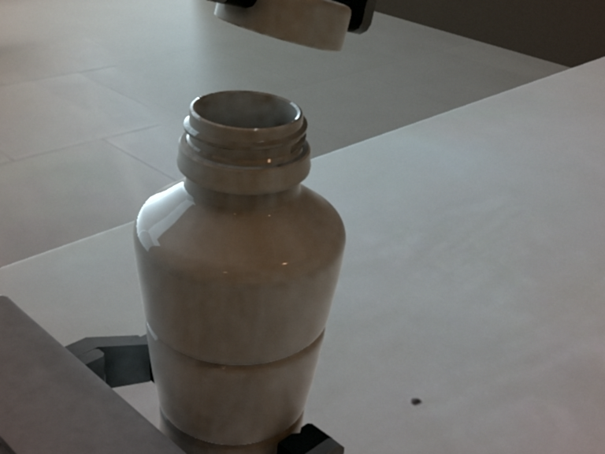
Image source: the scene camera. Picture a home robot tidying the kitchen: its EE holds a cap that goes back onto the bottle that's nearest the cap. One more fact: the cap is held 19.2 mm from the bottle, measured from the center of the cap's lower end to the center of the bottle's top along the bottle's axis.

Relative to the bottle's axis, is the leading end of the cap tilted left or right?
Left

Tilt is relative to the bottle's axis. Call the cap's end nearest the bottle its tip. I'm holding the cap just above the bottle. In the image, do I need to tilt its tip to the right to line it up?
Yes

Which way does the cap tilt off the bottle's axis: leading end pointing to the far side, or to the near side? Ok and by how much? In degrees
10° to the near side

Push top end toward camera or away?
toward

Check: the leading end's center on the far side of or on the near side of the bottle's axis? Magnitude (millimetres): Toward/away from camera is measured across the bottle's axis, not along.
12 mm to the far side

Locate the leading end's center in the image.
(278, 33)

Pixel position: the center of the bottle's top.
(246, 108)

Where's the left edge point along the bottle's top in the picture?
(189, 104)

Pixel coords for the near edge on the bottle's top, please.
(244, 129)

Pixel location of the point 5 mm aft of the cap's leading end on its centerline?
(282, 16)

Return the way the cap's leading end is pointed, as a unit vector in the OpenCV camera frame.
[-0.27, 0.91, 0.30]

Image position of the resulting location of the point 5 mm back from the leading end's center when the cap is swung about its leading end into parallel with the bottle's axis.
(279, 16)

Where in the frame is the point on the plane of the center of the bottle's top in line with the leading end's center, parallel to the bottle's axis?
(273, 95)

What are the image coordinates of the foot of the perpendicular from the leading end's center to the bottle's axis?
(249, 43)
